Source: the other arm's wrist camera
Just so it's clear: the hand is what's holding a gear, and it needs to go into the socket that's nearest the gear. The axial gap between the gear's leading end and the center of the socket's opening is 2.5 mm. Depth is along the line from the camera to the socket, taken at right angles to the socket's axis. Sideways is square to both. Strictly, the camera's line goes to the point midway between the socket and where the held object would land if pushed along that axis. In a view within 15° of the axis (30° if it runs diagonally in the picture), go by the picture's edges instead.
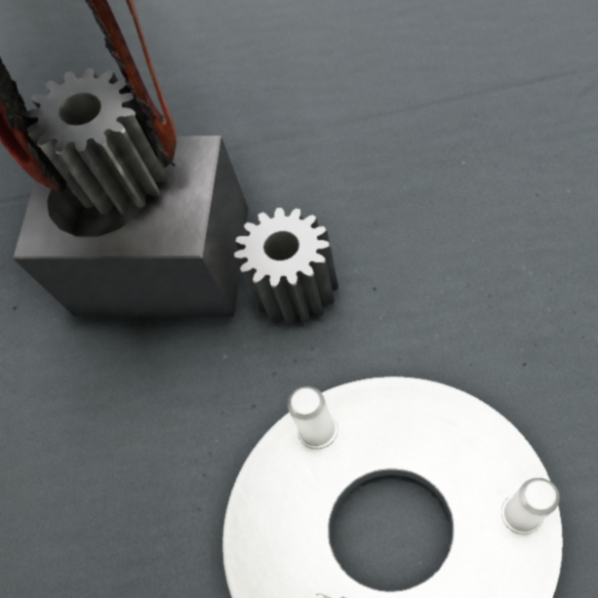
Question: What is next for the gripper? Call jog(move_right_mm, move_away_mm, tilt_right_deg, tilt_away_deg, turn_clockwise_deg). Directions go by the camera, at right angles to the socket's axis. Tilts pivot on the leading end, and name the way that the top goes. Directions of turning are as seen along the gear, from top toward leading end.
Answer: jog(-13.5, -0.2, 0, 1, 0)
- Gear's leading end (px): [121, 175]
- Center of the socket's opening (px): [97, 195]
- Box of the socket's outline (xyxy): [47, 156, 146, 236]
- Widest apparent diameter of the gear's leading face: 100 px
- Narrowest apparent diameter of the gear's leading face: 75 px
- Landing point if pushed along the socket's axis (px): [125, 180]
